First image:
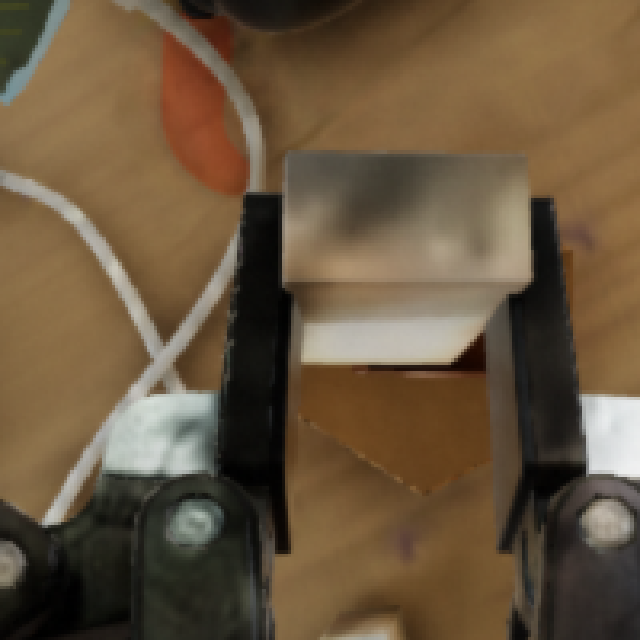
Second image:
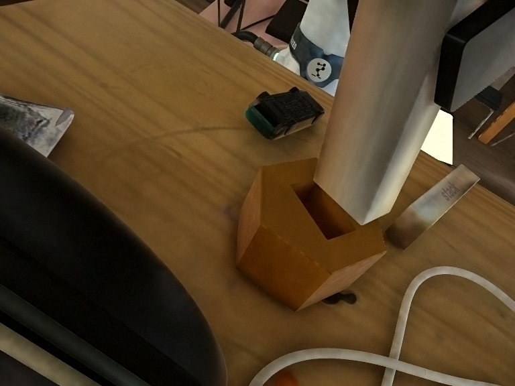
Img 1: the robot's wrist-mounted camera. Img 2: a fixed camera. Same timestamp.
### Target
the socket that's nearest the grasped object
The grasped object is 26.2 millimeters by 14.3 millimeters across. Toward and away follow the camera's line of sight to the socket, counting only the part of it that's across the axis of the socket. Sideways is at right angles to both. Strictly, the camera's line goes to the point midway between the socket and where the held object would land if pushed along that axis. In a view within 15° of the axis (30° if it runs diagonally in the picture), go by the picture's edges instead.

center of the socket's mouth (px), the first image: (427, 332)
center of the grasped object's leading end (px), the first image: (376, 322)
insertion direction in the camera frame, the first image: [0.22, 0.19, 0.96]
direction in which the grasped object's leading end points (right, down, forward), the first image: [0.02, 0.34, 0.94]
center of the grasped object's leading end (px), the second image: (349, 195)
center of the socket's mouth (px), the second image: (322, 207)
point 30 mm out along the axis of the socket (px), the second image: (361, 154)
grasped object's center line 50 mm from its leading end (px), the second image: (399, 60)
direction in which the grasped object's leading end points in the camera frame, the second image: [-0.09, 0.73, 0.67]
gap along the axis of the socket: 16.3 mm
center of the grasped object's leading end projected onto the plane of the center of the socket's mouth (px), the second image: (329, 221)
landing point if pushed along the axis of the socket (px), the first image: (390, 322)
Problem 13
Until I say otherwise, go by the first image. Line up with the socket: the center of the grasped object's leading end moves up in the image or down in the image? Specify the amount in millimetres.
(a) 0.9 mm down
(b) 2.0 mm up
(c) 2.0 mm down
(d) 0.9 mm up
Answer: c
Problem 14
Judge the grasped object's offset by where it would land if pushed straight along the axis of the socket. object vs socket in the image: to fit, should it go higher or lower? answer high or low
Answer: low
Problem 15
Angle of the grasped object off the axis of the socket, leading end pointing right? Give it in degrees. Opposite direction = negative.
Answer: -12
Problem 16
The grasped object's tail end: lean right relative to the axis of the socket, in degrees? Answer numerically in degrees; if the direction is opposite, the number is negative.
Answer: 12
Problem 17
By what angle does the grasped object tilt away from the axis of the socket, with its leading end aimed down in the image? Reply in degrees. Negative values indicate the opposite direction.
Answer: 9
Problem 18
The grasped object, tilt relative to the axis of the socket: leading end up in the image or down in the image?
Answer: down
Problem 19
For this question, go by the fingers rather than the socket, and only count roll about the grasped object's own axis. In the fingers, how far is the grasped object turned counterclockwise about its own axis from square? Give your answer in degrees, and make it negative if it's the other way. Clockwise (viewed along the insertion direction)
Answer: 1
